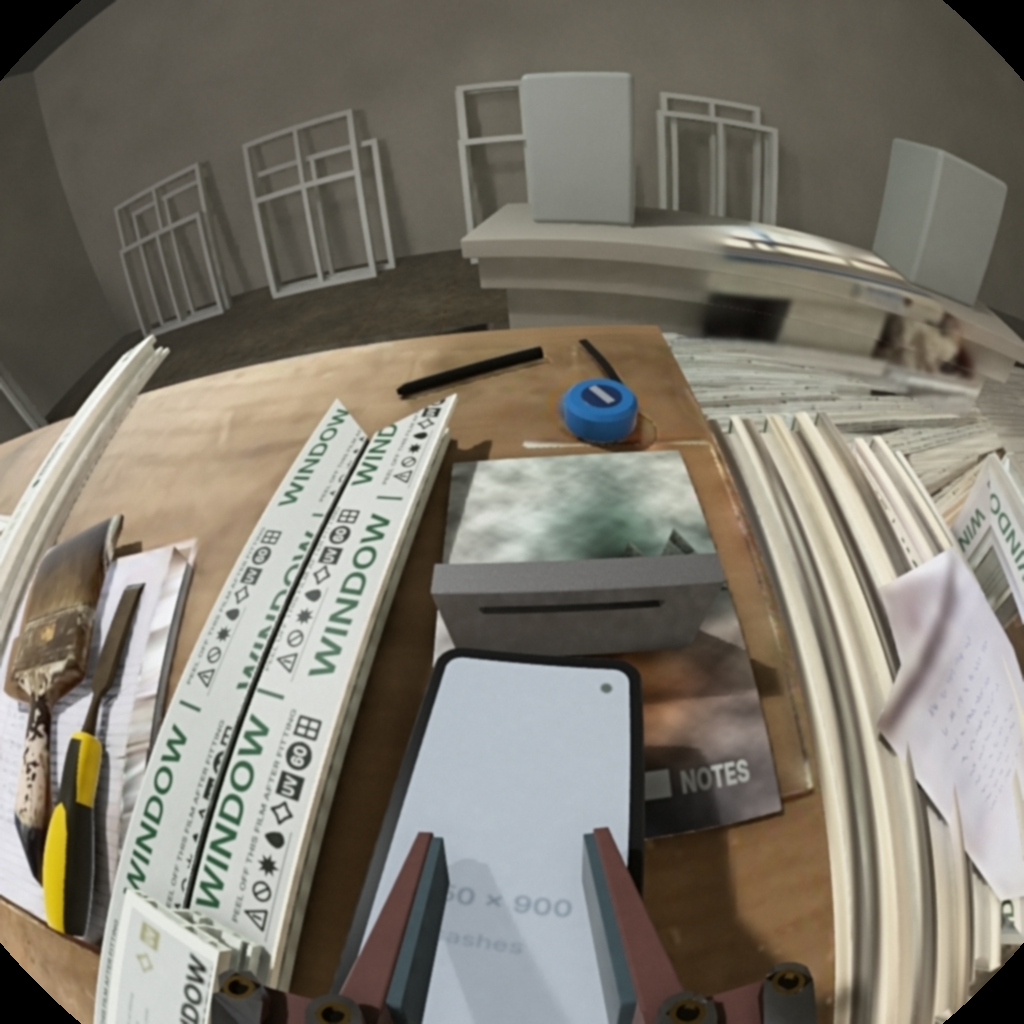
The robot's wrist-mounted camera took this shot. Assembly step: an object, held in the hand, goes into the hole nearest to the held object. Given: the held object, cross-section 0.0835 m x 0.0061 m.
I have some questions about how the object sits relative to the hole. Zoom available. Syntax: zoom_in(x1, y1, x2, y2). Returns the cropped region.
zoom_in(210, 360, 820, 970)
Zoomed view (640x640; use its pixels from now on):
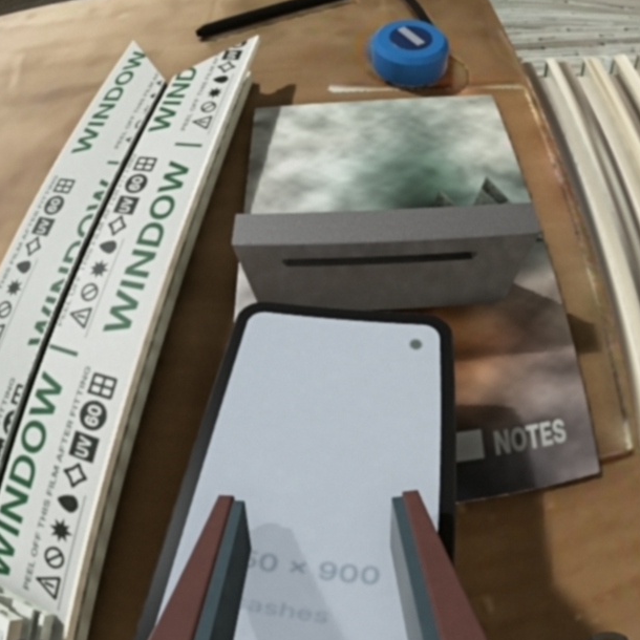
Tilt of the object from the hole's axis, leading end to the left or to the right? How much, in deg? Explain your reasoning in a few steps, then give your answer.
Leading end at (345, 311)
50 mm back along its center line: (328, 426)
If it were straight, that would be at (346, 437)
The difference has a component of 15.4 px to the left
At about 2.94 px/mm, that's 15.4 / 2.94 = 5.2 mm
Its rear end leans asin(5.2 / 50) = 6° that way, so its leading end points to the right
Answer: 6° right
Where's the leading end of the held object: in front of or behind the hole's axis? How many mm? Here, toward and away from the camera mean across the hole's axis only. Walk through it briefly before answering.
Leading end at (345, 311), hole at (380, 260)
Gap along the axis ≈ 25.2 mm
Pushed straight in, it lands at (344, 256)
Its miss has a component of 4.9 px toward the viewer
Scale that way ≈ 1.15 px/mm
Offset = 4.9 / 1.15 = 4.3 mm
Answer: 4.3 mm in front
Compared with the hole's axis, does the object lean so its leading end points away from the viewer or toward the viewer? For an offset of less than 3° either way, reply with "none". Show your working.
If it were straight, the object would be seen about 67° from end-on
It's seen about 52° from end-on
Its rear end leans 67 - 52 = 15° toward the viewer, so its leading end points away from the viewer
Answer: away
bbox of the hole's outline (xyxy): [281, 250, 478, 266]
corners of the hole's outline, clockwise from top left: (281, 258), (478, 250), (475, 258), (283, 266)
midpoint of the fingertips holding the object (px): (319, 525)
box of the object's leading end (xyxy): [257, 299, 433, 321]
